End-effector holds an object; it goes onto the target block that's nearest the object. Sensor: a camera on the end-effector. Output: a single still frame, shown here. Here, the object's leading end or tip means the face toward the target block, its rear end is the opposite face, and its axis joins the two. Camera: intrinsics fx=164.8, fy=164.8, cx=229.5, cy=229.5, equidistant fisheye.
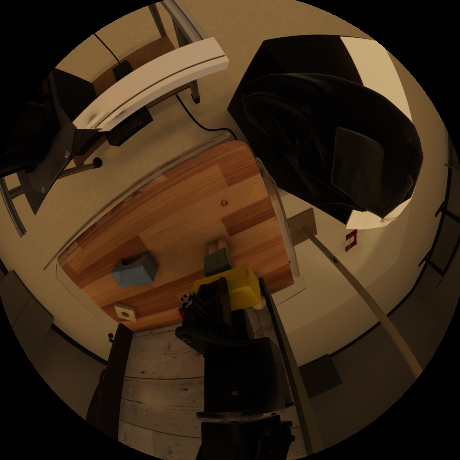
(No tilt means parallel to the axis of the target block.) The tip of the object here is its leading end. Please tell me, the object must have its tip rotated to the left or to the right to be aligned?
To the left.

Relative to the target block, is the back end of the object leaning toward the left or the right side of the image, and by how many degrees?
Toward the left side, 9.8 degrees

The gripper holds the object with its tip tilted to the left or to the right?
The tip is tilted to the right.

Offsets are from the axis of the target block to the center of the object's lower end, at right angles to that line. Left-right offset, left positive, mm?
-3.6 mm

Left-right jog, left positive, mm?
3.6 mm

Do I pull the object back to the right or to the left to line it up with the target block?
left
